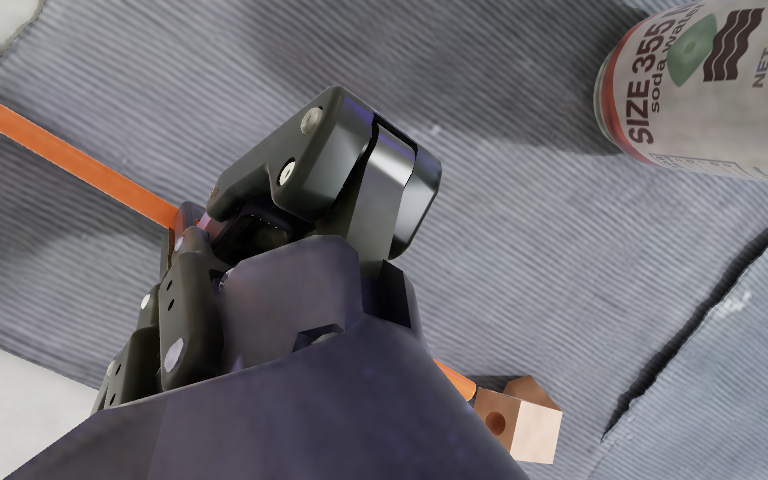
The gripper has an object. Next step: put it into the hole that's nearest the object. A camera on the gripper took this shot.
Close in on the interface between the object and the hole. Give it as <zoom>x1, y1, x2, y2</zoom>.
<zoom>430, 350, 560, 480</zoom>
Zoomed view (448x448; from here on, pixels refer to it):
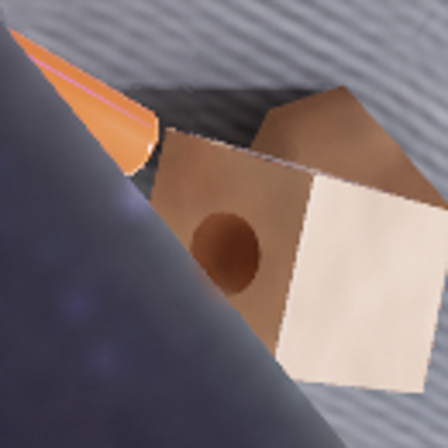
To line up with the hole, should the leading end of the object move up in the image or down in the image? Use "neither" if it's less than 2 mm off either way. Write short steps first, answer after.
Leading end at (137, 143), hole at (224, 253)
Gap along the axis ≈ 15.1 mm
Pushed straight in, it lands at (205, 161)
Its miss has a component of 84.8 px up in the image
Scale that way ≈ 8.61 px/mm
Offset = 84.8 / 8.61 = 9.8 mm
So: Down
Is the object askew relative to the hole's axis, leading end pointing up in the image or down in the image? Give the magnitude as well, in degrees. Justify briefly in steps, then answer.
Leading end at (137, 143)
10 mm back along its center line: (69, 103)
If it were straight, that would be at (89, 130)
The difference has a component of 22.9 px up in the image
At about 9.01 px/mm, that's 22.9 / 9.01 = 2.5 mm
Its back end leans asin(2.5 / 10) = 14° that way, so its leading end points down in the image
So: 14° down
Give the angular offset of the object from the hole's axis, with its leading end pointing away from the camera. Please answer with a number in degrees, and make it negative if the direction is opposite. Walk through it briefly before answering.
Leading end at (137, 143)
10 mm back along its center line: (69, 103)
If it were straight, that would be at (89, 130)
The difference has a component of 31.2 px away from the camera
At about 7.21 px/mm, that's 31.2 / 7.21 = 4.3 mm
Its back end leans asin(4.3 / 10) = 25° that way, so its leading end points towards the camera
So: -25
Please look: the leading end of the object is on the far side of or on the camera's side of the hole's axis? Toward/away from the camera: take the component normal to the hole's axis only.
Far side
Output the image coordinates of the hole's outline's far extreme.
(191, 244)
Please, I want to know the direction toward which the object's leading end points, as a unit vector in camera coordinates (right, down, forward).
[0.83, 0.52, 0.19]
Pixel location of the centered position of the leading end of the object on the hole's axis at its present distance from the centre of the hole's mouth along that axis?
(156, 239)
